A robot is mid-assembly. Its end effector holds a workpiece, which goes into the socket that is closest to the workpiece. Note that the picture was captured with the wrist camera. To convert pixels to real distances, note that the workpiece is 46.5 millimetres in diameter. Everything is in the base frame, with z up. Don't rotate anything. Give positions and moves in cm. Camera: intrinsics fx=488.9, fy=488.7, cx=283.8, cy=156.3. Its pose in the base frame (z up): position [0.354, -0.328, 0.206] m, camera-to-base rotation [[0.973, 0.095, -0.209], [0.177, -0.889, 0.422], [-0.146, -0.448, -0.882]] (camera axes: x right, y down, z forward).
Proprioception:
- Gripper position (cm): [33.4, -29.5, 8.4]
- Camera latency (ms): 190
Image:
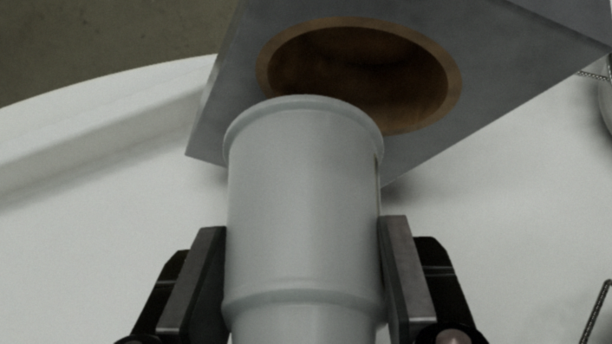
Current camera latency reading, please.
190 ms
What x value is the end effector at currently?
33.4
